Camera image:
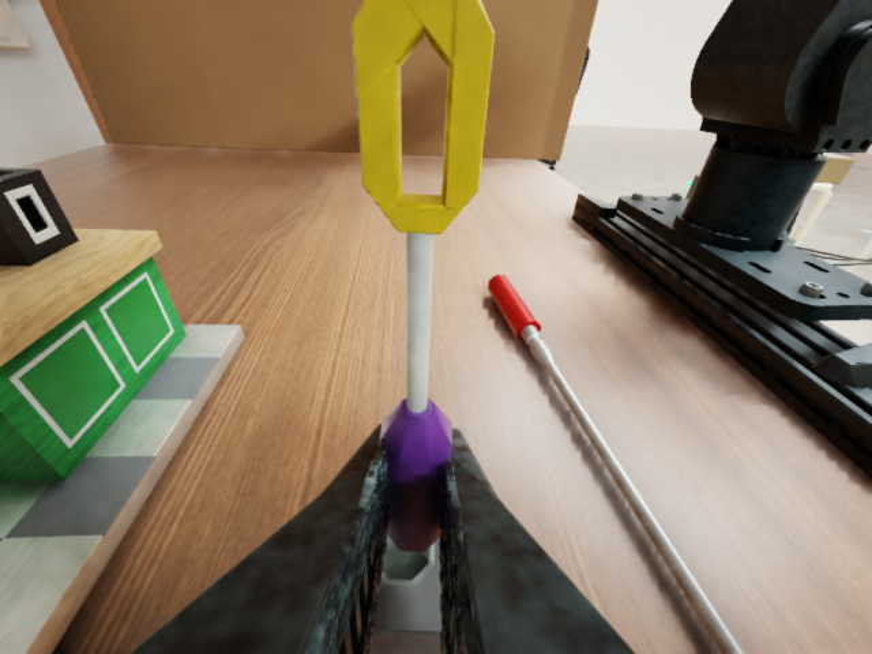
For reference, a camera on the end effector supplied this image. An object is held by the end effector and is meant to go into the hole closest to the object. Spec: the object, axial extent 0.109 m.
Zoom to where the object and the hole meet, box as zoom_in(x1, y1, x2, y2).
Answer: zoom_in(290, 394, 550, 654)
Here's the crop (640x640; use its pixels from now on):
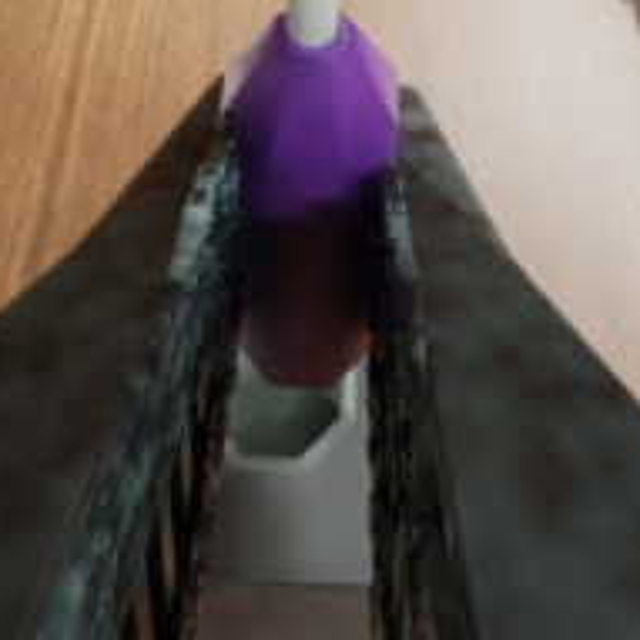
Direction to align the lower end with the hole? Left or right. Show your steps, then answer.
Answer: Lower end at (305, 323), hole at (277, 380)
Gap along the axis ≈ 17.9 mm
Pushed straight in, it lands at (304, 396)
Its miss has a component of 26.7 px right
Scale that way ≈ 8.22 px/mm
Offset = 26.7 / 8.22 = 3.2 mm
Answer: left
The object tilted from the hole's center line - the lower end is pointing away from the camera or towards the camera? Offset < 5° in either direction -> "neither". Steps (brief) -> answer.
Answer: If it were straight, the object would be seen about 26° from end-on
It's seen about 27° from end-on
Its top leans 27 - 26 = 1° away from the camera, so its lower end points towards the camera
Answer: neither
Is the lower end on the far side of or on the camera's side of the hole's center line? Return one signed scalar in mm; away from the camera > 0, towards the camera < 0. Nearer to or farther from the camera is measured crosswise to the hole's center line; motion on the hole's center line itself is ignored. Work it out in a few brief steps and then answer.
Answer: Lower end at (305, 323), hole at (277, 380)
Gap along the axis ≈ 17.9 mm
Pushed straight in, it lands at (304, 396)
Its miss has a component of 16.9 px towards the camera
Scale that way ≈ 8.87 px/mm
Offset = 16.9 / 8.87 = 1.9 mm
Answer: -1.9
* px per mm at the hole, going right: 8.2
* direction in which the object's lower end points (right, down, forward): [-0.04, 0.83, 0.56]
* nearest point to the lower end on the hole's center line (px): (276, 306)
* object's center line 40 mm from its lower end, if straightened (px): (311, 86)
